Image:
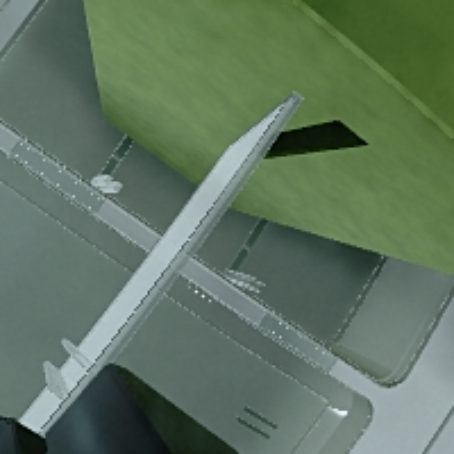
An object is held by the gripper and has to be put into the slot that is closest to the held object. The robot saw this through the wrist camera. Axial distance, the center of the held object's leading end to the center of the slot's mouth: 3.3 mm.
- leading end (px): [259, 126]
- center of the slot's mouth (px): [296, 142]
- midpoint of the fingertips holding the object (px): [1, 452]
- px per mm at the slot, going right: 5.2
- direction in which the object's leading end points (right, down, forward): [0.61, -0.76, 0.23]
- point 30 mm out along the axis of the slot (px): [212, 274]
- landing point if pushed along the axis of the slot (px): [268, 111]
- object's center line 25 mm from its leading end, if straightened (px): [185, 241]
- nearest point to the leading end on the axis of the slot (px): [287, 156]
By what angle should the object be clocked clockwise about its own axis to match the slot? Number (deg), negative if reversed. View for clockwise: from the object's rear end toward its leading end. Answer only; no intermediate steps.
+8
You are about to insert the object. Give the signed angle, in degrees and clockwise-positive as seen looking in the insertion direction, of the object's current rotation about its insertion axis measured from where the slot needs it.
-8°
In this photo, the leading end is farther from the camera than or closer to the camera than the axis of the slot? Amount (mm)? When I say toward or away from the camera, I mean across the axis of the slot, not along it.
7.1 mm closer
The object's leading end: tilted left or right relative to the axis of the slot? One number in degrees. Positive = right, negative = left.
+3
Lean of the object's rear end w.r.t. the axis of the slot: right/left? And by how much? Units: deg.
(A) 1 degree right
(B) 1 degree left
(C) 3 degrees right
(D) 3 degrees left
D
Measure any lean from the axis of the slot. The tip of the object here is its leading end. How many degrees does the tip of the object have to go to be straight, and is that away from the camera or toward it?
6°, toward the camera
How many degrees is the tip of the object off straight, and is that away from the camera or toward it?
6°, away from the camera
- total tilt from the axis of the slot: 6 degrees
